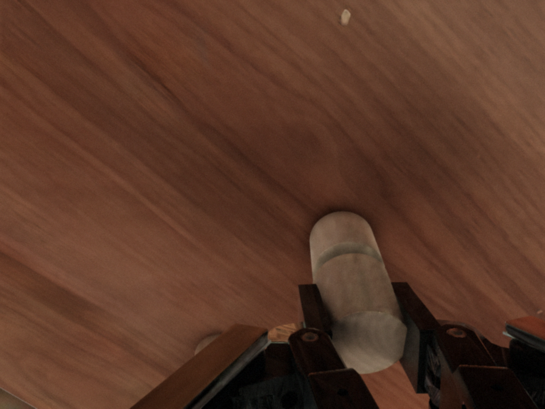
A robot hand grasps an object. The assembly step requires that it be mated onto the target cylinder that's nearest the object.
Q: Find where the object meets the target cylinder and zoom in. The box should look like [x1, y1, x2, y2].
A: [270, 190, 450, 370]
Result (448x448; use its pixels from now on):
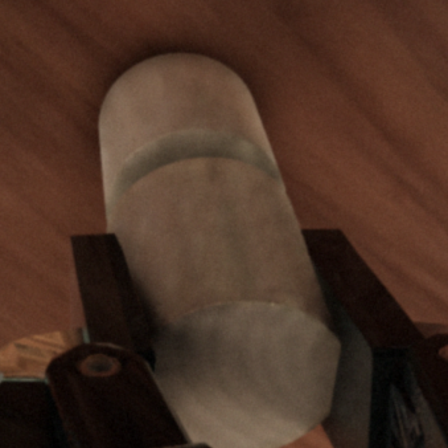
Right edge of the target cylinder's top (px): (287, 191)
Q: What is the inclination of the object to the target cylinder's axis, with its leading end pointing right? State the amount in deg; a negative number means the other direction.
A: -2
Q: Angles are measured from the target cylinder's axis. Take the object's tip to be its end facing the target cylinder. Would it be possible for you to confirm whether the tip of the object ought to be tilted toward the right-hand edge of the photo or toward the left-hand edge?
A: It ought to be tilted toward the right-hand edge.
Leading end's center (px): (199, 232)
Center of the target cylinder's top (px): (196, 209)
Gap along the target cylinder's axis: 8.6 mm
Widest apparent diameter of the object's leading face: 190 px
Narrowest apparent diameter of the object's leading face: 144 px
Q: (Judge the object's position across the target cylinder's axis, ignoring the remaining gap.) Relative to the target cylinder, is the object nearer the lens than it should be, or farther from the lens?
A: Nearer
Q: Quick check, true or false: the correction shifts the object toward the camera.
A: False
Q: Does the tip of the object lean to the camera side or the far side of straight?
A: It leans to the camera side, by 6°.
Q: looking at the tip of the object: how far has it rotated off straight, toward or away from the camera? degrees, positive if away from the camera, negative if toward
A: -6°
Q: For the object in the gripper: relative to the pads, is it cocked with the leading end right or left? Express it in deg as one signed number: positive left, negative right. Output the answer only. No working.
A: 0
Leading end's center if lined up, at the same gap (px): (202, 240)
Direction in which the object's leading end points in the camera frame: [-0.02, -0.49, 0.87]
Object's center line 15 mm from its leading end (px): (217, 301)
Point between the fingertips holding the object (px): (201, 291)
